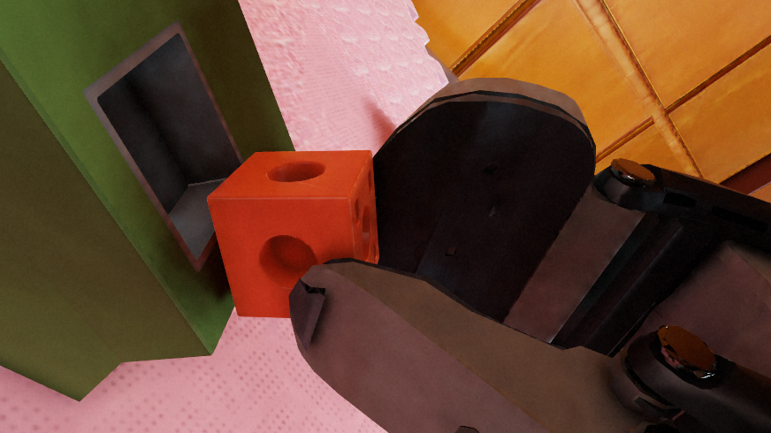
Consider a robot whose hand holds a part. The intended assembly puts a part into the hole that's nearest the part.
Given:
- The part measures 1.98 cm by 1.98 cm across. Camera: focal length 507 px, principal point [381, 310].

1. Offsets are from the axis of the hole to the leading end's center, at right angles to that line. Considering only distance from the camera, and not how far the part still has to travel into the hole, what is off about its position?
It is too far from the camera
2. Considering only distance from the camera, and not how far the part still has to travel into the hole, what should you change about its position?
Move it closer to the camera
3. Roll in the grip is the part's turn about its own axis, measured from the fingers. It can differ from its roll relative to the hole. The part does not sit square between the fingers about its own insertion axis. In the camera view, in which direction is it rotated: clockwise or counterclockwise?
Clockwise
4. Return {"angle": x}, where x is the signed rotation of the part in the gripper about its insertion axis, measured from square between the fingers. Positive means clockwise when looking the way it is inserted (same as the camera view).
{"angle": 7}
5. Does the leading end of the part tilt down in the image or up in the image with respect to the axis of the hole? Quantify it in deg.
8° up
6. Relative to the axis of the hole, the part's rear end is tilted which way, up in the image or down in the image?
down
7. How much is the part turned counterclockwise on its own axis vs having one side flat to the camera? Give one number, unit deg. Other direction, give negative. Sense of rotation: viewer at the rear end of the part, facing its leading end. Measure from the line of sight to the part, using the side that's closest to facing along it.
26
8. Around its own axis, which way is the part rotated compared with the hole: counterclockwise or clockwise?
clockwise
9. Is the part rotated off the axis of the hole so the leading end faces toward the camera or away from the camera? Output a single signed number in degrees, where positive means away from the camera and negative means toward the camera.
-4
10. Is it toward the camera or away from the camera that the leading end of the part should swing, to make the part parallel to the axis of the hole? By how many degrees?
4° away
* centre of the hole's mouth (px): [187, 146]
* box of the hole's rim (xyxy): [95, 31, 246, 261]
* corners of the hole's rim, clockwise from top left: [95, 98], [178, 31], [246, 176], [196, 261]
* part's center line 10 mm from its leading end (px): [306, 232]
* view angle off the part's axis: 67°
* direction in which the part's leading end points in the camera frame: [-0.99, -0.03, 0.14]
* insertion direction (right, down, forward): [-0.96, 0.09, 0.25]
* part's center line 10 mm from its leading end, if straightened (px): [303, 223]
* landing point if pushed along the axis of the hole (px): [225, 234]
